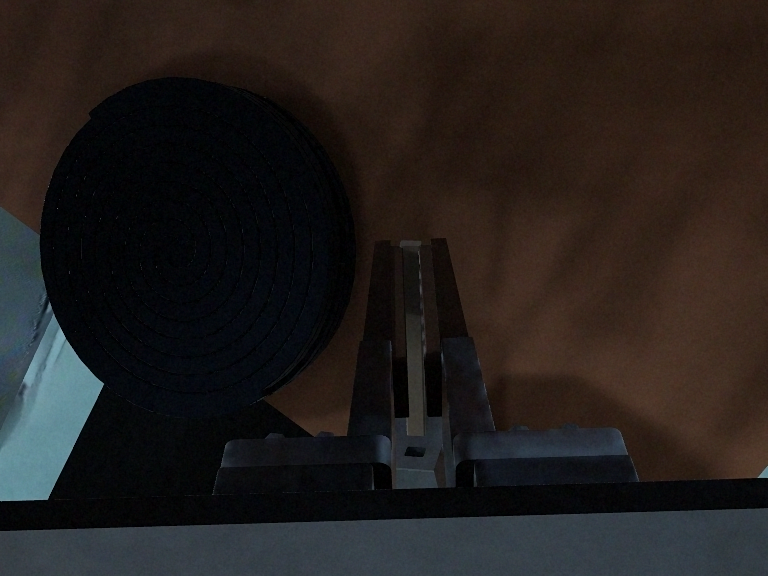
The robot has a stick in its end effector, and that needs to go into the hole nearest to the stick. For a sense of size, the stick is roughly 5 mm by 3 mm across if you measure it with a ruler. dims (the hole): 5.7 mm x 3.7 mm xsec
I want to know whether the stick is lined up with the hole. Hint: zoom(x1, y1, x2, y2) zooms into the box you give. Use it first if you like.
zoom(360, 290, 550, 480)
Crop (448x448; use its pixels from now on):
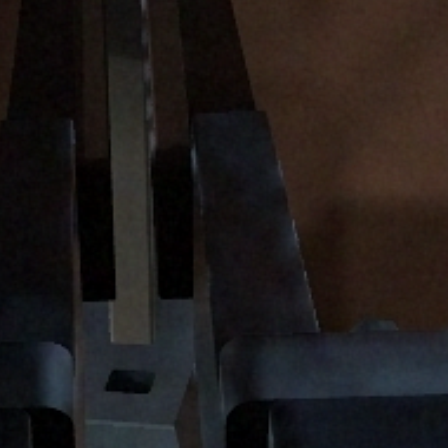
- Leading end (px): (133, 335)
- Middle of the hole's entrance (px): (130, 381)
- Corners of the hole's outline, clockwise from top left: (111, 368), (157, 371), (149, 394), (103, 391)
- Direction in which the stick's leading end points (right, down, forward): [0.04, 0.89, 0.46]
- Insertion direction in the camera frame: [0.21, 0.82, 0.53]
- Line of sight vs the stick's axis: 52.8 deg
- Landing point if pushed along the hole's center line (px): (147, 392)
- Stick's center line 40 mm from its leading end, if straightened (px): (61, 55)

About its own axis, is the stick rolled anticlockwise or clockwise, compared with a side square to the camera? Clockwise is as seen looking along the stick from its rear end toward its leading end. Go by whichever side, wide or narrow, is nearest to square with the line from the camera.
Clockwise

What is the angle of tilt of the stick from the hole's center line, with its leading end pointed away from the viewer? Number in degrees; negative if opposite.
-3.9

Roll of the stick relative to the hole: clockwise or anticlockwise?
Anticlockwise

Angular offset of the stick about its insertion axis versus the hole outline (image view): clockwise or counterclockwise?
counterclockwise

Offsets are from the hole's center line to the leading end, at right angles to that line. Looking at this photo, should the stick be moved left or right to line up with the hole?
It should be moved left.

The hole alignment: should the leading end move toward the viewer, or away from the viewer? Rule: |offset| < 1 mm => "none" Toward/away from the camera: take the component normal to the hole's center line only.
Away

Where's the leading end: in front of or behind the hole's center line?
In front
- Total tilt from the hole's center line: 10.8 deg
